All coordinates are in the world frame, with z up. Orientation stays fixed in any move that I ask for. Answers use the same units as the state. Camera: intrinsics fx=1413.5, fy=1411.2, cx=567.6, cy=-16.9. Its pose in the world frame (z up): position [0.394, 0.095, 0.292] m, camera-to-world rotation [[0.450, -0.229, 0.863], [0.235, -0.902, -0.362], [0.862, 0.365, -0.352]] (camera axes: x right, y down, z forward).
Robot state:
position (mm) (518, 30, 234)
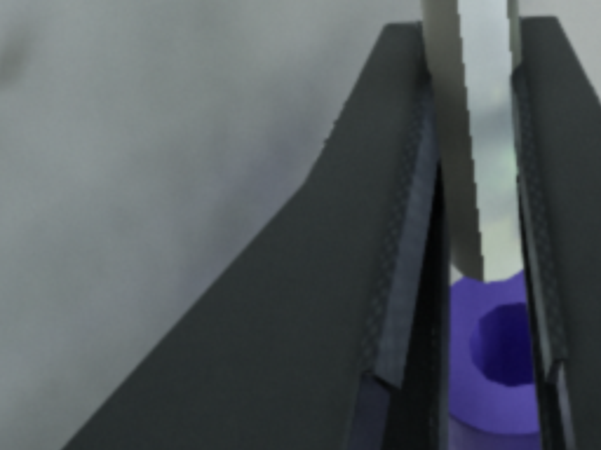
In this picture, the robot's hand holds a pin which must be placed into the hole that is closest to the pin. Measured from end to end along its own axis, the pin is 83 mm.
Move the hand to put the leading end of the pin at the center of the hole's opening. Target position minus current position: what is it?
(7, -15, 3)
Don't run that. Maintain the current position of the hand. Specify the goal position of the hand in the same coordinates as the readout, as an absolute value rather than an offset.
(518, 30, 234)
